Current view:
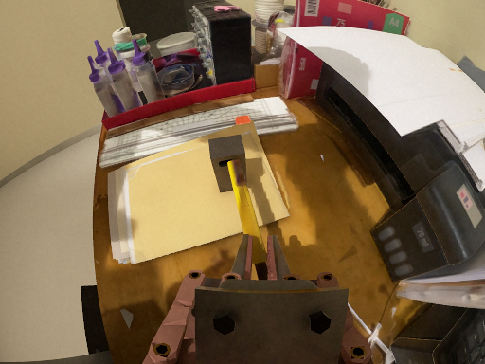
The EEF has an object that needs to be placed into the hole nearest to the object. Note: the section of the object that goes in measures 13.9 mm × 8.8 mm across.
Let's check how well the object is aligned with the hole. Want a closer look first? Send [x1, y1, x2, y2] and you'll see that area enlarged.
[210, 120, 310, 220]
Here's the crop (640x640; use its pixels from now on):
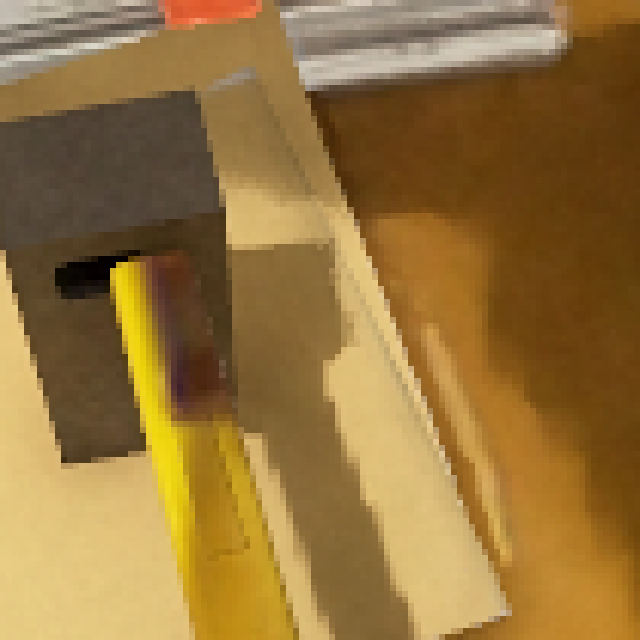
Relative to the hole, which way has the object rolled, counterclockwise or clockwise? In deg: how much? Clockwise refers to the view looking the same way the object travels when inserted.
Hard to tell from this view: somewhere between 19.0° clockwise and 11.0° counterclockwise. A closer look or another angle would help.
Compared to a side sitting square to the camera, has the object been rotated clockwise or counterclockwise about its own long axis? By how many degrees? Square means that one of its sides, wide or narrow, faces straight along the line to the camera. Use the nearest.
Hard to tell from this view: somewhere between 14.0° clockwise and 15.0° counterclockwise. I'd look again from closer, or from another side.
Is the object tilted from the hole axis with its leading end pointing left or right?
Left
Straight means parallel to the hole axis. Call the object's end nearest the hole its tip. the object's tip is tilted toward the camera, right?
no
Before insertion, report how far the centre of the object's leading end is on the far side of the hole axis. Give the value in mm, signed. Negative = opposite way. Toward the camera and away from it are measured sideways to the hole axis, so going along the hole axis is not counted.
-1.7
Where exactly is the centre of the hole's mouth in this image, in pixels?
(101, 276)
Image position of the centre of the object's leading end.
(149, 266)
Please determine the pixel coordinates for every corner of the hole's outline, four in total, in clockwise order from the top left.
(50, 265), (144, 248), (150, 286), (59, 302)
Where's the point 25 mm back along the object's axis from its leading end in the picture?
(179, 380)
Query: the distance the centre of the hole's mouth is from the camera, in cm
23.1 cm
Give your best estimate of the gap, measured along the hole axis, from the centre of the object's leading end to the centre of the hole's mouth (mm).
1.2
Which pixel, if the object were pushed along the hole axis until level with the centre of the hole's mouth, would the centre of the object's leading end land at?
(148, 261)
